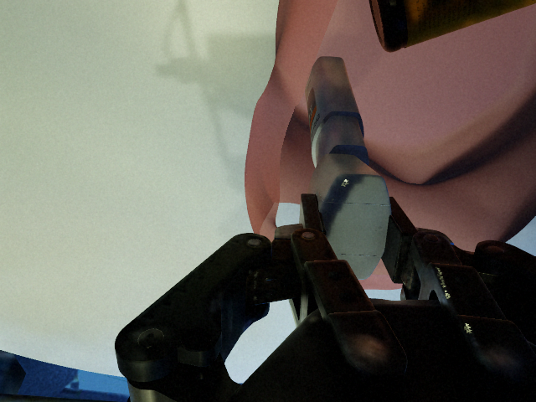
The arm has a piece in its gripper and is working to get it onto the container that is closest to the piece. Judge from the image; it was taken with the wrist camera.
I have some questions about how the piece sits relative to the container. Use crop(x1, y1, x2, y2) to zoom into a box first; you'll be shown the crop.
crop(230, 120, 440, 330)
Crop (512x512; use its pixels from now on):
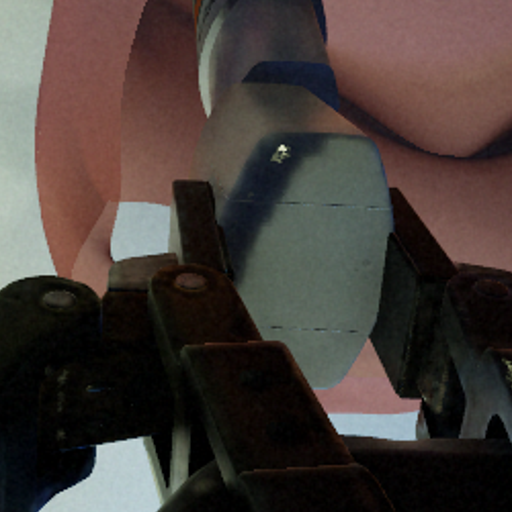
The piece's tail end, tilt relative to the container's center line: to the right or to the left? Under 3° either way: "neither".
right
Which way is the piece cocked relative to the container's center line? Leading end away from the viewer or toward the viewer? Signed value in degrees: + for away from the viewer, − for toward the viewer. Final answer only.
26.0
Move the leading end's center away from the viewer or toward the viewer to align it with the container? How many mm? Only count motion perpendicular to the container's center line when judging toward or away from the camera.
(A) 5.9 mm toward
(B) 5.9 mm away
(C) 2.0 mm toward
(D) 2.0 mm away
C
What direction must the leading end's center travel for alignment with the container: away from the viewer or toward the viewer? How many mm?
2.0 mm toward
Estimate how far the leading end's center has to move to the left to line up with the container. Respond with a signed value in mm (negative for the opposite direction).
-5.9
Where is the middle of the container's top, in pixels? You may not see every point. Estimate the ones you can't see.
[275, 136]
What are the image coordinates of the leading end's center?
[256, 189]
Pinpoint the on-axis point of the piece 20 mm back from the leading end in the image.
[274, 220]
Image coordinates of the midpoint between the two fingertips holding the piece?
[276, 231]
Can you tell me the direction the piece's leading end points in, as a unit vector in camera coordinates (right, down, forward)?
[0.00, -0.31, 0.95]
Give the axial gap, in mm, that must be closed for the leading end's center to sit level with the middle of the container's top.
13.2 mm
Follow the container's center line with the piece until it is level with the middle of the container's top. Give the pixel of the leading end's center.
[250, 147]
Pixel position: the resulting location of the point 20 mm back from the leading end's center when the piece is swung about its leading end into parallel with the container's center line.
[268, 260]
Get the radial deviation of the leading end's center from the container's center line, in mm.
6.2
